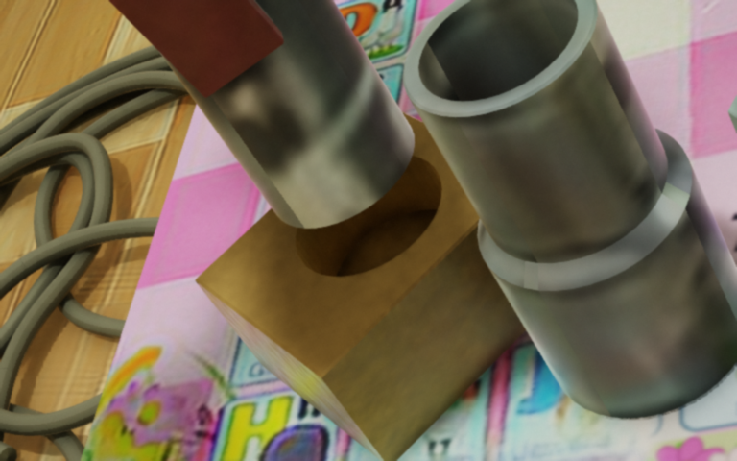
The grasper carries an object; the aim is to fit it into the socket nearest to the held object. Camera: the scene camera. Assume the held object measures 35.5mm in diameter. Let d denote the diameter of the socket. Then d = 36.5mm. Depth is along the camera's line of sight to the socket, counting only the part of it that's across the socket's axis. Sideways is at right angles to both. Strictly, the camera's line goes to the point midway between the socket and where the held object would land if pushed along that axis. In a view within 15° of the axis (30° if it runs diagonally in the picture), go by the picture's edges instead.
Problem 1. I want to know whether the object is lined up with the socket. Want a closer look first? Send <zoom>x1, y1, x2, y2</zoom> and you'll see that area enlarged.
<zoom>180, 10, 510, 340</zoom>
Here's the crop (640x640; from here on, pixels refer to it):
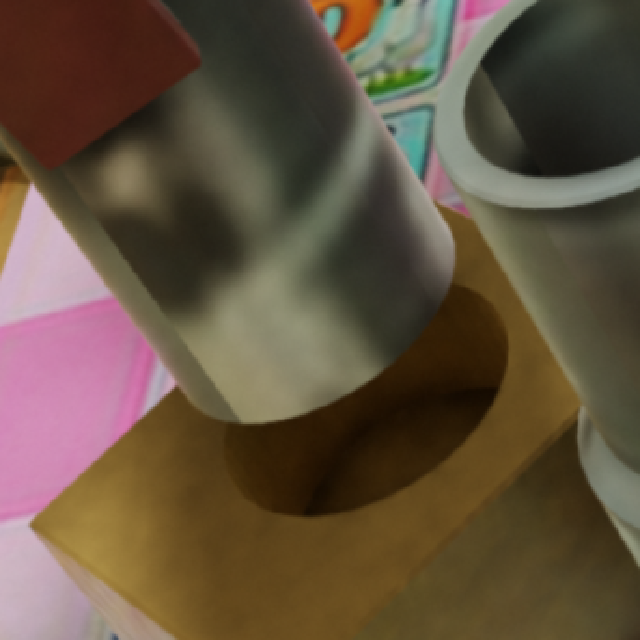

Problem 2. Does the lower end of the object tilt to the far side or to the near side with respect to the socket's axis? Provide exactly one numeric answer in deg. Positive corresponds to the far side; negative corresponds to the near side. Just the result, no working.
-2

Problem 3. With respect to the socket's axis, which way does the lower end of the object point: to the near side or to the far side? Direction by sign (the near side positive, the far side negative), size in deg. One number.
2

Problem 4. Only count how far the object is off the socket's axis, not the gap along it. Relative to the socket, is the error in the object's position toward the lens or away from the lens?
Away from the lens
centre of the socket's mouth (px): [363, 395]
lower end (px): [314, 308]
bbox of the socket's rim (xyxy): [223, 280, 508, 515]
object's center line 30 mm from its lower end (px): [187, 116]
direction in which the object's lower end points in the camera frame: [0.45, 0.67, 0.59]
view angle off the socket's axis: 52 degrees
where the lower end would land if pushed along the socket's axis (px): [359, 377]
